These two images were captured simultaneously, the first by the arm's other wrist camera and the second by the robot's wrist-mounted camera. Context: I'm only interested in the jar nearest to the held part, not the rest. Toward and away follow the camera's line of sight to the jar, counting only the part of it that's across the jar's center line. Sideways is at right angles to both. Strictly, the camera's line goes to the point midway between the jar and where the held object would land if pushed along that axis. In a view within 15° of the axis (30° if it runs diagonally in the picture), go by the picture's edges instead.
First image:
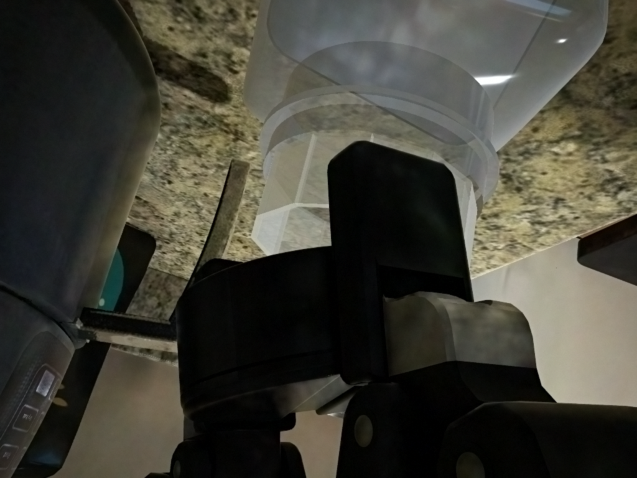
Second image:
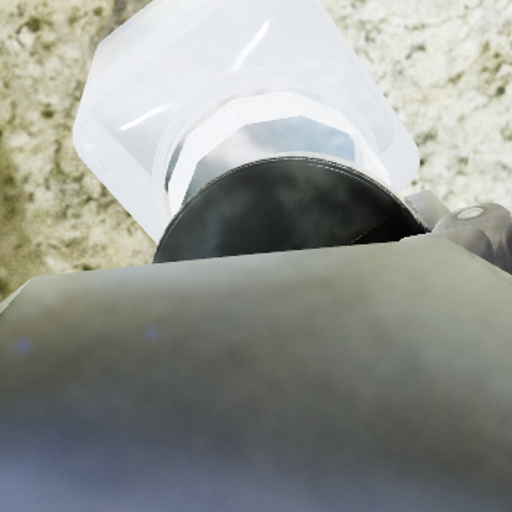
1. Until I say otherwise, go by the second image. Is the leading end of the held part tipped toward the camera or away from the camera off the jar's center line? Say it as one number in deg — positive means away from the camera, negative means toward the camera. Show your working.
Leading end at (299, 285)
10 mm back along its center line: (296, 296)
If it were straight, that would be at (309, 309)
The difference has a component of 15.1 px toward the camera
At about 4.62 px/mm, that's 15.1 / 4.62 = 3.3 mm
Its rear end leans asin(3.3 / 10) = 19° that way, so its leading end points away from the camera
Final answer: 19
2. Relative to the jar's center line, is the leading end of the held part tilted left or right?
Right
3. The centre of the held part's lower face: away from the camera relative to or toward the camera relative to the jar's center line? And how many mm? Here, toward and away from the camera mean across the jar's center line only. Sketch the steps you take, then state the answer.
The second image: leading end at (299, 285), jar at (285, 218)
The first image: leading end at (313, 294), jar at (357, 256)
Let g be the gap along the axis, d the offset away from the second image's camera, and s the offset to the right in the second image
s ≈ -2.8 mm
In the second image it looks 13.3 mm out along the axis: 0.41 g + 0.91 d + 0.02 s = 13.3
In the first image it looks 9.0 mm out along the axis: 0.93 g - 0.16 d + 0.34 s = 9.0
Solving: g = 12.3 mm, d = 9.1 mm
Final answer: Away, 9.1 mm
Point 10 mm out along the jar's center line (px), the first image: (348, 300)
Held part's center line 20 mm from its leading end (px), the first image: (328, 397)
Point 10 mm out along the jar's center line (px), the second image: (293, 237)
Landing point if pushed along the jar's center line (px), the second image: (288, 259)
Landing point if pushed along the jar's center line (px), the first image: (326, 238)
